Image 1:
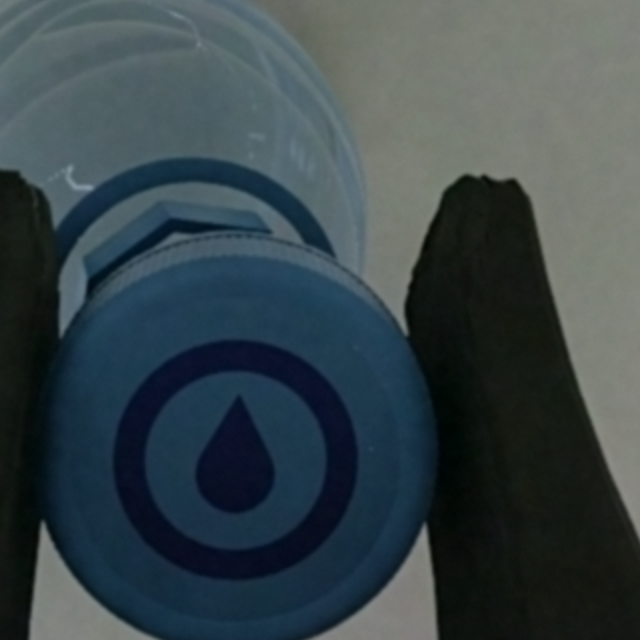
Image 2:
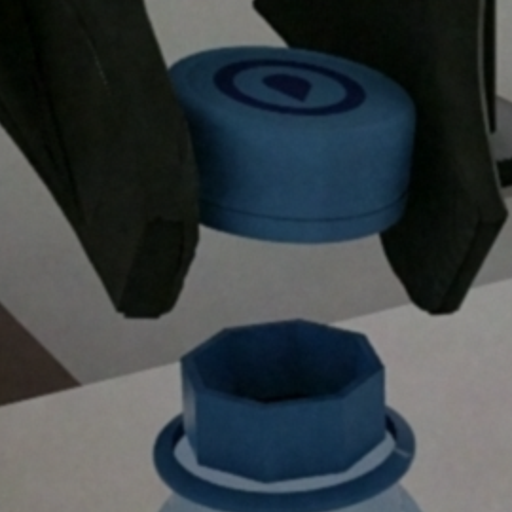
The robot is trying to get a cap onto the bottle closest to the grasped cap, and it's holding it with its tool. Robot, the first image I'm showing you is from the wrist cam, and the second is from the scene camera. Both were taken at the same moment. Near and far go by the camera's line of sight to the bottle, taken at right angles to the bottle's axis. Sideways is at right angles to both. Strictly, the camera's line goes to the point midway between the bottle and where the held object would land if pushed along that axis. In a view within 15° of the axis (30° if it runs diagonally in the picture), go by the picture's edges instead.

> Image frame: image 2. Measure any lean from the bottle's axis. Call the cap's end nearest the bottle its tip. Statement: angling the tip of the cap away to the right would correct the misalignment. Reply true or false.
true

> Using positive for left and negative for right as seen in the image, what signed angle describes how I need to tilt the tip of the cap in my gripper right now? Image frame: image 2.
-8°

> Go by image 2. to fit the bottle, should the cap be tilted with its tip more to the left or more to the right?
right

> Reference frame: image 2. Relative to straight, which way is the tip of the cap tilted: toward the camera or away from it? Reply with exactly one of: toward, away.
away

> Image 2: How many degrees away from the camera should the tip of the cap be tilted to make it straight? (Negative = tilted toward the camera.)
-2°

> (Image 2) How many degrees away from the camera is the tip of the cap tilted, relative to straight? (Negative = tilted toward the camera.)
2°
